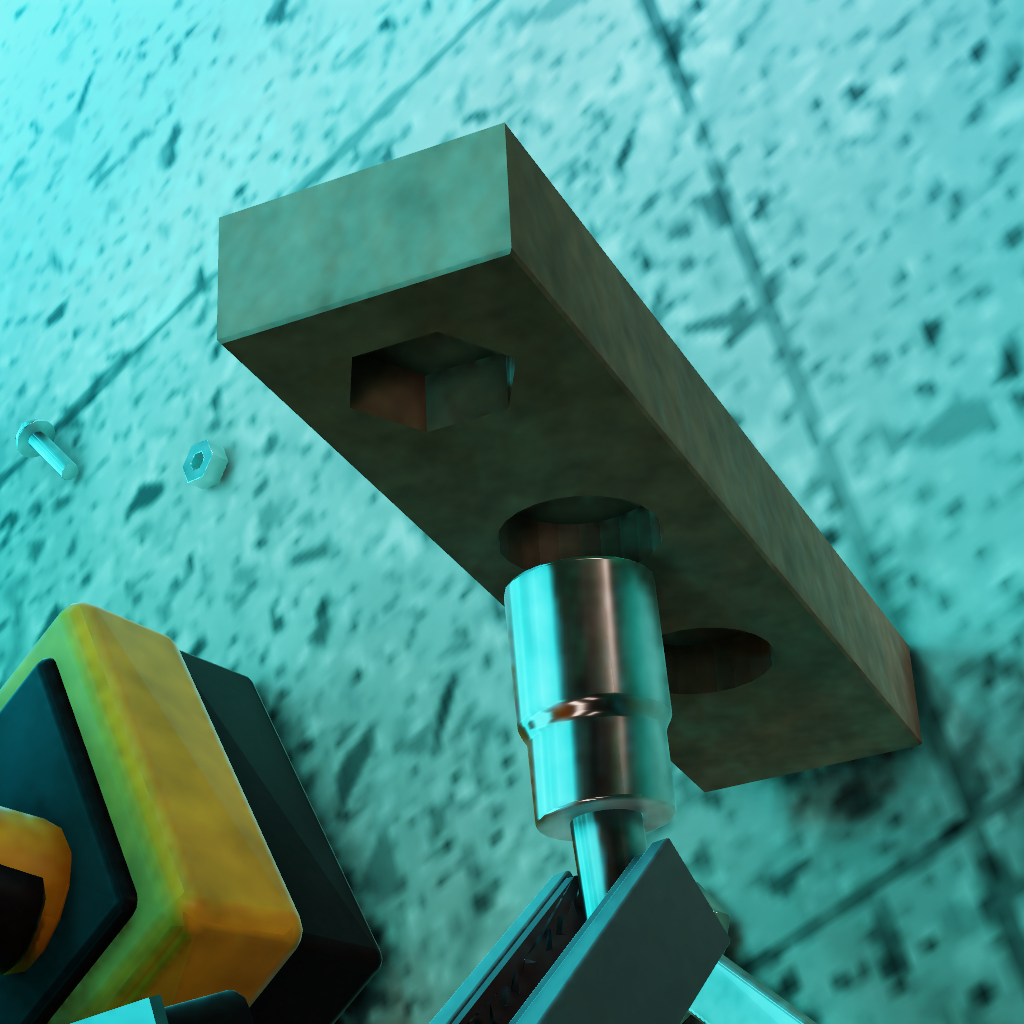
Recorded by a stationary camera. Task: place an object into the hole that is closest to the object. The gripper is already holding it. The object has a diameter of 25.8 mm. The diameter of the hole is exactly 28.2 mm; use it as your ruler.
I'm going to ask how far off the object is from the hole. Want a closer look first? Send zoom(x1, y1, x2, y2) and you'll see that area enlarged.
zoom(300, 400, 830, 930)
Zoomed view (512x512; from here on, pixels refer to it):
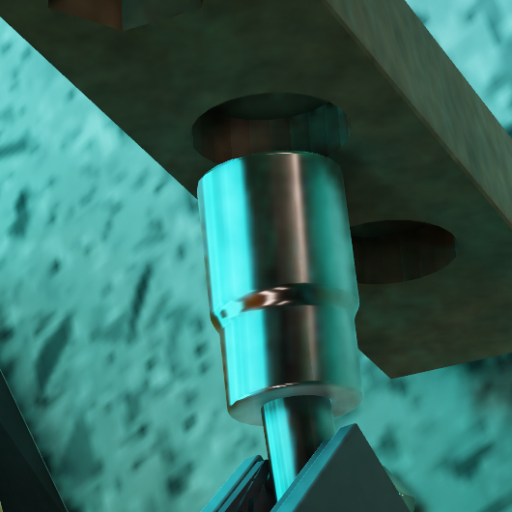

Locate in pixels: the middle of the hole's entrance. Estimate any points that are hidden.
(270, 132)

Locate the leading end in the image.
(269, 179)

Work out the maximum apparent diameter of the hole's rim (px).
163 px

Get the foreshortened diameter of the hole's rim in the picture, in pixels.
78 px

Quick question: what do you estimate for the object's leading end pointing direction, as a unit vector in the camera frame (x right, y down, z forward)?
[-0.10, -0.91, 0.41]

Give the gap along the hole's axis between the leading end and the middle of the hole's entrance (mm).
4.3 mm

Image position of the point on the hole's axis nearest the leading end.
(271, 154)

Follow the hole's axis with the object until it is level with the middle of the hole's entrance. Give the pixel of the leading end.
(268, 157)

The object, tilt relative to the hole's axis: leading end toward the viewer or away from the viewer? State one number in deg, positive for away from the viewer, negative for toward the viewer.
-5

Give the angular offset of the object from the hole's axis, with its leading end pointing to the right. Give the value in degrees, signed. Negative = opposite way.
-3

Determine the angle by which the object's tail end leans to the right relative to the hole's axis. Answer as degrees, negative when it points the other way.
+3

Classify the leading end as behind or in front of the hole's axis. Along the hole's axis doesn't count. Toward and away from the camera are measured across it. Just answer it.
Behind
